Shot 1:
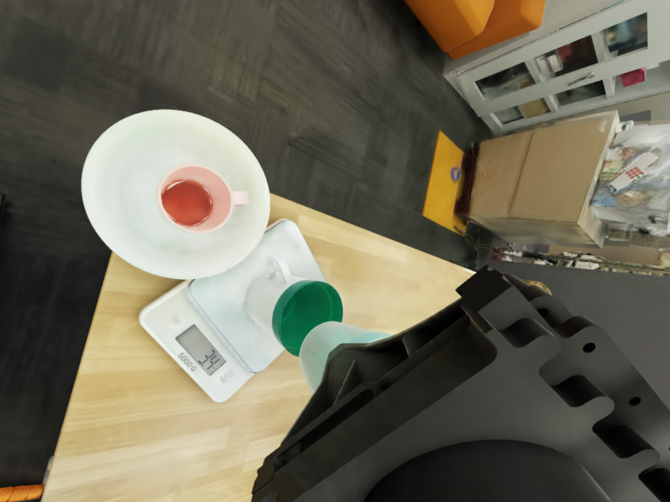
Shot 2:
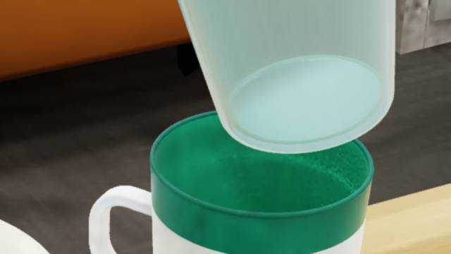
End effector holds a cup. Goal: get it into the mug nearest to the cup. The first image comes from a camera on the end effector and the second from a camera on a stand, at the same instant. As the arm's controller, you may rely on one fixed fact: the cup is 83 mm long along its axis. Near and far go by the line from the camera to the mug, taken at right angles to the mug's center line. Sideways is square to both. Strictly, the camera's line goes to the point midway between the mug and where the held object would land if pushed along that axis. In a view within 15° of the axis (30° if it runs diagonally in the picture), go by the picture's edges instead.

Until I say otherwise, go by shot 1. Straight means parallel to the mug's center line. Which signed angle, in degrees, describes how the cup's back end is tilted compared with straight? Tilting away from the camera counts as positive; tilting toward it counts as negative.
-13°
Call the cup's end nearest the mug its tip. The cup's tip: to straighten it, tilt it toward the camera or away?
Toward, by 13°.
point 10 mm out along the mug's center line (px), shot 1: (319,322)
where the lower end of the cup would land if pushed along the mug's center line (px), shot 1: (310,341)
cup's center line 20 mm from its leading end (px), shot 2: (298,51)
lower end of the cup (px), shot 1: (328,352)
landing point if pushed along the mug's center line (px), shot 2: (300,185)
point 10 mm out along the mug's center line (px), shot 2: (263,131)
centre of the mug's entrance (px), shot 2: (262,157)
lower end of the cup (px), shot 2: (306,105)
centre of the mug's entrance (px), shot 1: (314,319)
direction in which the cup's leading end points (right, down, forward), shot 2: [0.16, 0.83, 0.54]
